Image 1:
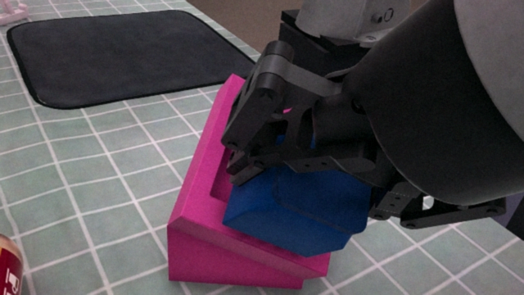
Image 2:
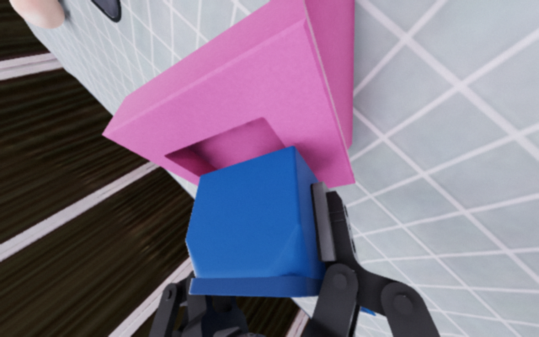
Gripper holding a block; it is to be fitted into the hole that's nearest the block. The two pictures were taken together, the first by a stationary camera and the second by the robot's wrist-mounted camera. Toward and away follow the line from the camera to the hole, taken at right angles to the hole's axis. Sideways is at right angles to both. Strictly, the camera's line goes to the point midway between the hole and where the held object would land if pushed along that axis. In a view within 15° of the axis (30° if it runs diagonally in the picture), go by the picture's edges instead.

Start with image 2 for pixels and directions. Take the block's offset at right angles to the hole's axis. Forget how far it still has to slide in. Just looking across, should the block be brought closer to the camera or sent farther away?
closer
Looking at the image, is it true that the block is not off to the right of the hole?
No
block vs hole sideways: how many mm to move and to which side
17 mm, left
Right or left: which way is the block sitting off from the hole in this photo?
right
